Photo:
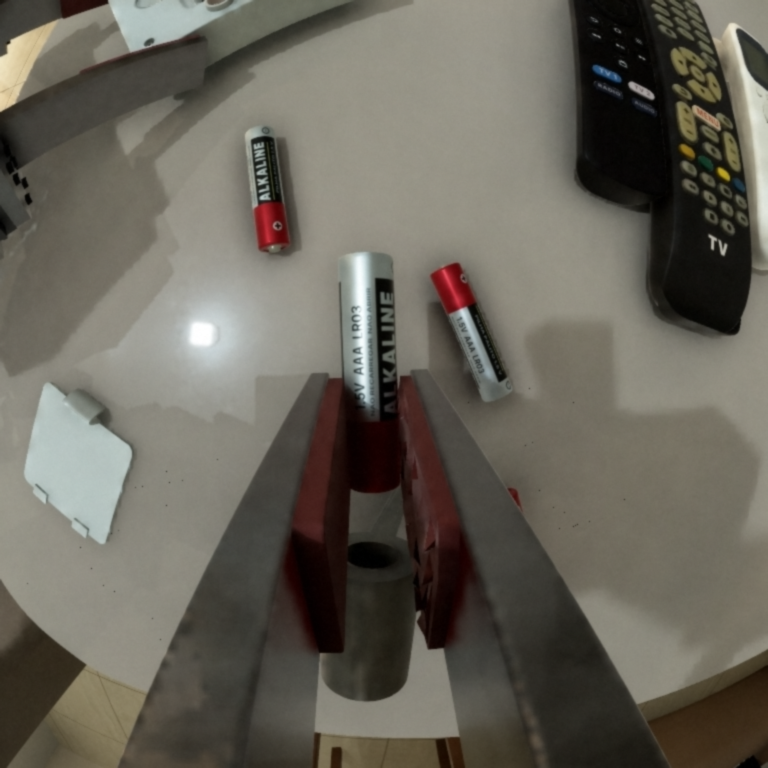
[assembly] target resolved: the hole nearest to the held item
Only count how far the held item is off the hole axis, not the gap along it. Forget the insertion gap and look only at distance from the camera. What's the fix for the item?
Move it toward the camera.
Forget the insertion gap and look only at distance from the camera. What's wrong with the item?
Too far from the camera.
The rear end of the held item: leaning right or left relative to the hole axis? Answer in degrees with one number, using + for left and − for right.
+6
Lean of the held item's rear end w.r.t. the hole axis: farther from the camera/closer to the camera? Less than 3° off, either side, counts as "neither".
neither
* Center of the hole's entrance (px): x=371, y=554
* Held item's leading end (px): x=374, y=490
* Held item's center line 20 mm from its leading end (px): x=370, y=387
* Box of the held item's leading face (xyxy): [348, 481, 400, 499]
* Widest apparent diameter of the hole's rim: 56 px
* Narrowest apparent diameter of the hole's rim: 27 px
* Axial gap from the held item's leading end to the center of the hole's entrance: 13 mm
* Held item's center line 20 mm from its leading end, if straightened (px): x=380, y=387
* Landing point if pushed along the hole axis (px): x=370, y=547
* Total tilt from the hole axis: 6°
